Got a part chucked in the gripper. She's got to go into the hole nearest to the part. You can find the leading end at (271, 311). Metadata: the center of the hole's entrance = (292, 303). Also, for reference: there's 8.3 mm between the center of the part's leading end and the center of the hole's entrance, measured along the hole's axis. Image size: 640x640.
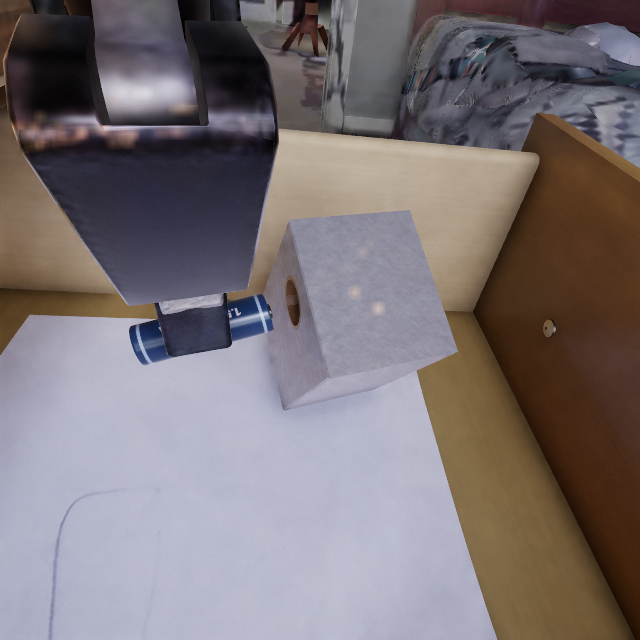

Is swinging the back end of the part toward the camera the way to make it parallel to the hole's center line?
yes
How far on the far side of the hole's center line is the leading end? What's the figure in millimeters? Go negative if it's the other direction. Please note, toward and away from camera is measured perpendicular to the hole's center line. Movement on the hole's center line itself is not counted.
1
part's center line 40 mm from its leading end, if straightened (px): (156, 329)
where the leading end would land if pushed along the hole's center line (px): (292, 308)
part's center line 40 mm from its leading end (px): (161, 341)
